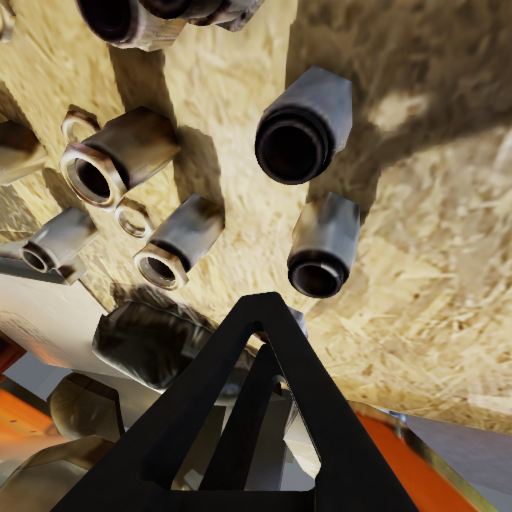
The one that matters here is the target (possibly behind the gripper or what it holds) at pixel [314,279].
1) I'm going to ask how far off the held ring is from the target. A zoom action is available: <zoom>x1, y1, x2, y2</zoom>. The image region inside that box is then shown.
<zoom>180, 180, 380, 380</zoom>
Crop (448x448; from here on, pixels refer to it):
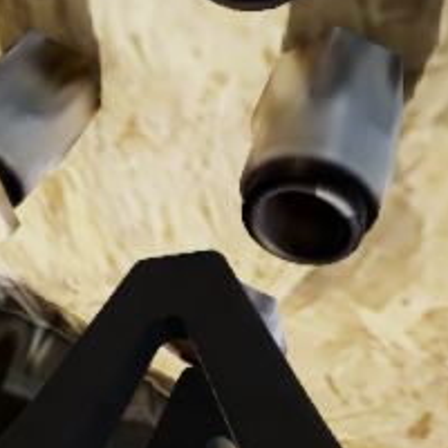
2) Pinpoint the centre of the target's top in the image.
[300, 223]
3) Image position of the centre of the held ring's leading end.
[211, 314]
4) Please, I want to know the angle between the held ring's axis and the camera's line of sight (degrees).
58
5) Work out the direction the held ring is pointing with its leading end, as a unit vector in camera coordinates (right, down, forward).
[0.33, -0.67, 0.66]
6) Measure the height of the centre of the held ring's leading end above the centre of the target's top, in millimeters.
14
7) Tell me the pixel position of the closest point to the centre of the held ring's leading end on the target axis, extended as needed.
[282, 284]
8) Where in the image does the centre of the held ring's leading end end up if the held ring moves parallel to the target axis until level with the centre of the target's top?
[233, 256]
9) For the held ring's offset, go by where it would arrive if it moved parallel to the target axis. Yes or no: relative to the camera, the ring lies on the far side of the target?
Yes
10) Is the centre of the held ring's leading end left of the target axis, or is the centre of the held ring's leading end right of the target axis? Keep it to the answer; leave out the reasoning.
Left
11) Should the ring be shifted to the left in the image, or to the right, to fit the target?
It should be shifted to the right.
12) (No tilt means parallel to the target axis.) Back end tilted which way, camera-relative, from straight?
Away from the camera.
